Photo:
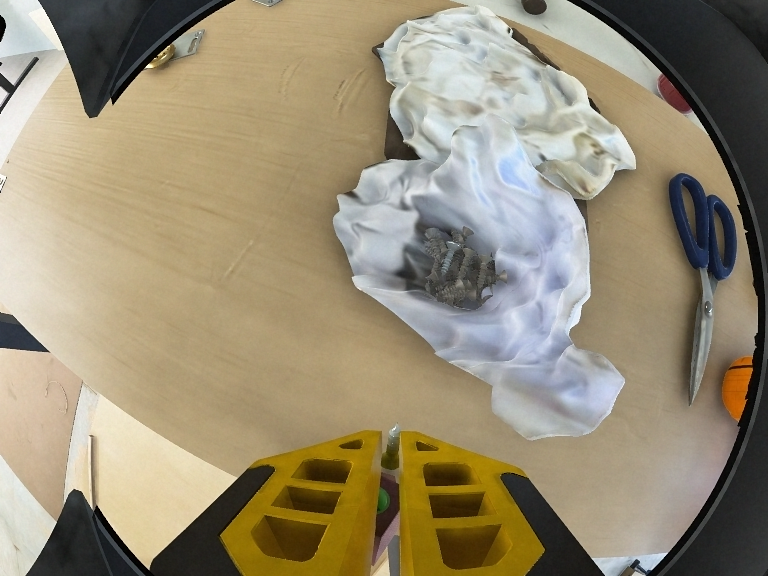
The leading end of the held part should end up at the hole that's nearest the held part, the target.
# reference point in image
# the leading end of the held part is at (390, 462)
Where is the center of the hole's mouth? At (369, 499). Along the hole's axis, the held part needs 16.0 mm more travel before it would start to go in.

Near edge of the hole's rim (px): (367, 512)
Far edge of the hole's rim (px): (372, 486)
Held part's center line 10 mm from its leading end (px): (394, 439)
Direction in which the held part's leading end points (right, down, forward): [-0.11, 0.94, 0.32]
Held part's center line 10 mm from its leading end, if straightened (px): (395, 438)
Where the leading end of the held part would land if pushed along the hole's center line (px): (383, 494)

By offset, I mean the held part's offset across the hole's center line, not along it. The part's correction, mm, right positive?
-3.9 mm

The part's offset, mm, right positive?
3.9 mm

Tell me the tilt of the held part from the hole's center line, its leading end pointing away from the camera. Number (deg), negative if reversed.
1

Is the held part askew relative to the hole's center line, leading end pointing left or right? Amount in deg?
1° right

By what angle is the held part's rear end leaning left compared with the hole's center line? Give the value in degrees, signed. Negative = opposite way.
1

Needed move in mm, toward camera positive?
3.0 mm
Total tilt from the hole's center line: 1°
